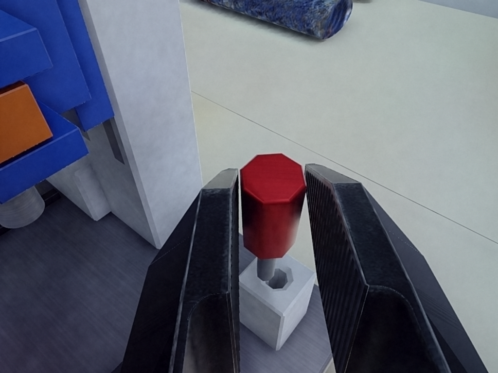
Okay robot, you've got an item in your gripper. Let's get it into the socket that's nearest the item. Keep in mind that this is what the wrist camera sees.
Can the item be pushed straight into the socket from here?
Not yet. Tilt the item's top 8 degrees to the far side, pivoting on its leading end. Shift the item 4.3 mm right and 5.9 mm to the far side. Then push it straight in.
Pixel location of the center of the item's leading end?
x=264, y=277
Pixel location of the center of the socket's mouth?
x=276, y=276
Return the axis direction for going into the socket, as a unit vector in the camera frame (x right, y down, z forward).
[0.00, 0.69, 0.72]
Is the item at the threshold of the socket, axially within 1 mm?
No
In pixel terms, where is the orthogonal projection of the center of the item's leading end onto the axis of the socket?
x=277, y=265
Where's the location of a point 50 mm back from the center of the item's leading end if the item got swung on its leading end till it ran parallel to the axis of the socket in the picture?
x=271, y=185
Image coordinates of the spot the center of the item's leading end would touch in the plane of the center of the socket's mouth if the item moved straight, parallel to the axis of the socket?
x=264, y=288
